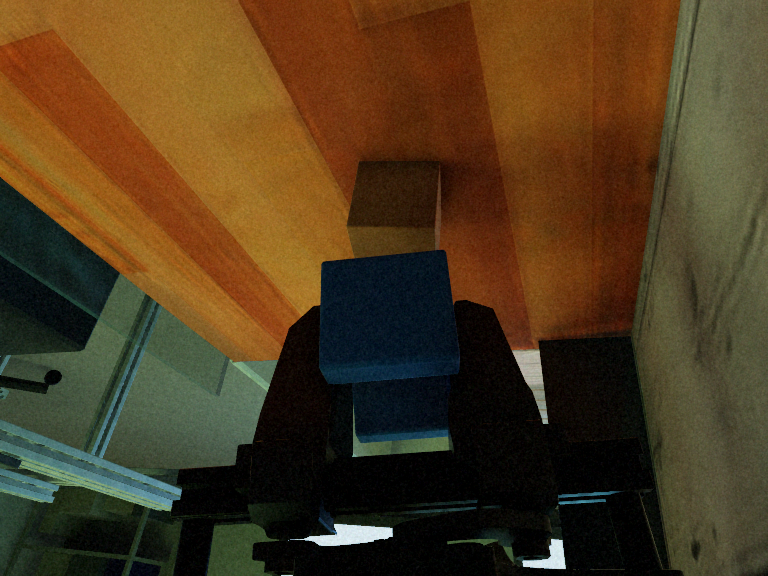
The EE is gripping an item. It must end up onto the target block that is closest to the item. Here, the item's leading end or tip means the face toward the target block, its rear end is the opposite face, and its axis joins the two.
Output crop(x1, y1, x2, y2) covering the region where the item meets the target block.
crop(220, 100, 660, 540)
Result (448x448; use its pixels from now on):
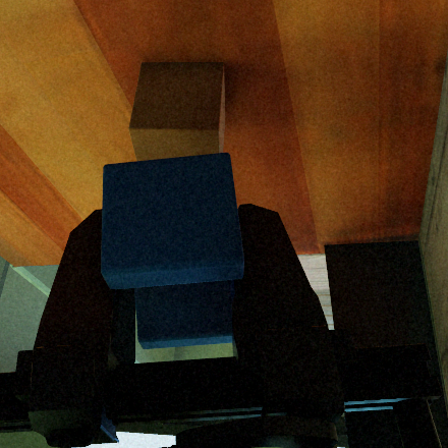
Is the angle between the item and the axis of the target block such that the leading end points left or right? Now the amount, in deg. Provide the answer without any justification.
Left, 9°
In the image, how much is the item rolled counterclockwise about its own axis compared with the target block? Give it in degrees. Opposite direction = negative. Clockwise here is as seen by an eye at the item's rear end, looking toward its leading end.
0
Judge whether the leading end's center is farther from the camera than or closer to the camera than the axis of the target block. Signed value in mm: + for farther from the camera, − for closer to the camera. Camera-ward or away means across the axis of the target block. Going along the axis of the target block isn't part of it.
-14.5
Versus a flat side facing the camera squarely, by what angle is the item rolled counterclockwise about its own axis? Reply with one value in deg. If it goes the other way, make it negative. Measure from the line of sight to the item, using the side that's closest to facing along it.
3
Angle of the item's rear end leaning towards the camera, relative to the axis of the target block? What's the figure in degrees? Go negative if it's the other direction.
0
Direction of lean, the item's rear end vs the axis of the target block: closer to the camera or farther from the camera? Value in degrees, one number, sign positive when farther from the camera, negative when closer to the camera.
0
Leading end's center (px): (177, 217)
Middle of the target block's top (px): (177, 157)
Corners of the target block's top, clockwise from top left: (127, 128), (220, 129), (222, 184), (140, 181)
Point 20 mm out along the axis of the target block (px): (171, 208)
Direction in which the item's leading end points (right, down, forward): [-0.05, -0.85, 0.53]
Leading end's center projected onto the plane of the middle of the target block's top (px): (187, 131)
